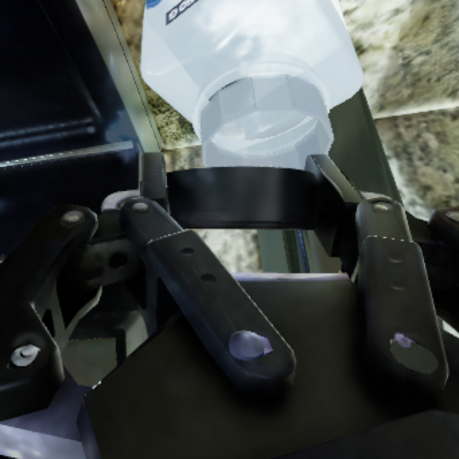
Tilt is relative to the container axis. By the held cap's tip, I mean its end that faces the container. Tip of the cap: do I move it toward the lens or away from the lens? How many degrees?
Away from the lens, 27°
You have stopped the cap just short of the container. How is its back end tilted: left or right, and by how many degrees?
Left, 7°
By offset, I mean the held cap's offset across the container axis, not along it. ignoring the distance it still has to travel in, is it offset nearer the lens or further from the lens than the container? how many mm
nearer the lens, 5.1 mm
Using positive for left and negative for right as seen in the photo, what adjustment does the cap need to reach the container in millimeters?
-11.9 mm
